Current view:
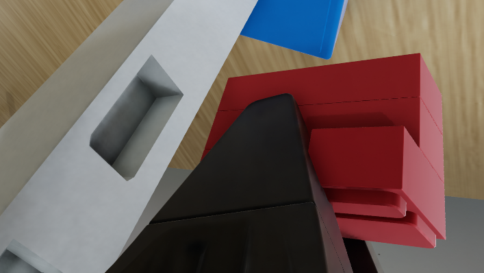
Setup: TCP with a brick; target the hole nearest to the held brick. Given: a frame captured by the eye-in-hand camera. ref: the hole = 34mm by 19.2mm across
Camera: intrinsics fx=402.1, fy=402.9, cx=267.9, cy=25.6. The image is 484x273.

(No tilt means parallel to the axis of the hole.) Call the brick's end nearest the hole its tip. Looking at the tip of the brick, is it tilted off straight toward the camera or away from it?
Away
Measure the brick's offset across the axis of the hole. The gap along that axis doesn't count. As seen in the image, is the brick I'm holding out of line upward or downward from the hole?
downward
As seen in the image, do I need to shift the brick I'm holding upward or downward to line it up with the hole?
upward
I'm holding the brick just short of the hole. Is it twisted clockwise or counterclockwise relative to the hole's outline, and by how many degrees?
Counterclockwise, 12 degrees.
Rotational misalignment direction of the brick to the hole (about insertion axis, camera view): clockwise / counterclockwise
counterclockwise
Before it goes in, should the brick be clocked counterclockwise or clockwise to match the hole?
clockwise
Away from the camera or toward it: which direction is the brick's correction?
Away from the camera.
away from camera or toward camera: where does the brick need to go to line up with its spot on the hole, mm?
away from camera, 4 mm
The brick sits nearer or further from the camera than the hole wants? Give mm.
Nearer, 4 mm.
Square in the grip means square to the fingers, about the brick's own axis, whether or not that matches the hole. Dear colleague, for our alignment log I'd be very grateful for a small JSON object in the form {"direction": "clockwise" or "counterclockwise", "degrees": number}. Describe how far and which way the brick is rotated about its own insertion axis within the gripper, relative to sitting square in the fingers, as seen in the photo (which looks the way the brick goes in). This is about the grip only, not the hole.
{"direction": "counterclockwise", "degrees": 12}
